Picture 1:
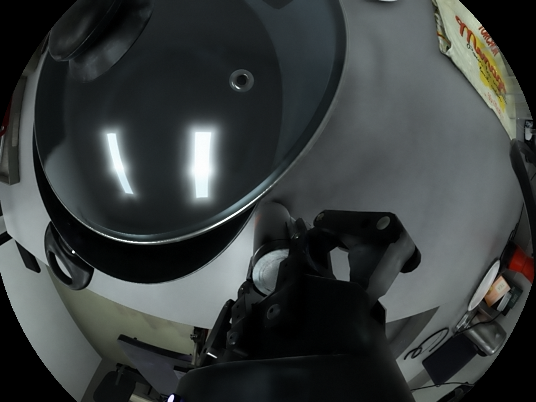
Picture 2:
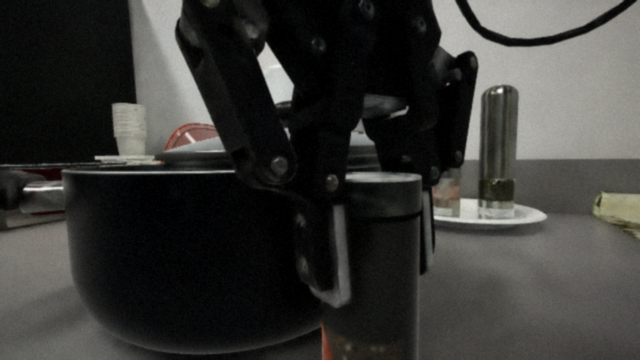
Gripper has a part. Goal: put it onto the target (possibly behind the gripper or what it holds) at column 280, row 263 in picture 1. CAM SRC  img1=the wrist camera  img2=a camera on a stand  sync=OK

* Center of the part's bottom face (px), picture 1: [281, 264]
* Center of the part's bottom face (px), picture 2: [369, 206]
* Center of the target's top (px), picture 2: [368, 211]
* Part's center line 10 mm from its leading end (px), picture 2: [369, 182]
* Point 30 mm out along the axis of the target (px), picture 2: [369, 138]
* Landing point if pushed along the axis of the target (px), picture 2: [369, 211]
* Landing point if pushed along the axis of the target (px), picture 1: [280, 263]
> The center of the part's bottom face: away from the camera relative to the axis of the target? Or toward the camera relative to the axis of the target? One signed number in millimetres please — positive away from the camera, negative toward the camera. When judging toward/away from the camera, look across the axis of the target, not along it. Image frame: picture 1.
-0.4
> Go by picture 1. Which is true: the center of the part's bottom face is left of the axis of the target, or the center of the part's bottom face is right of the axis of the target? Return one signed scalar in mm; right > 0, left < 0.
0.2
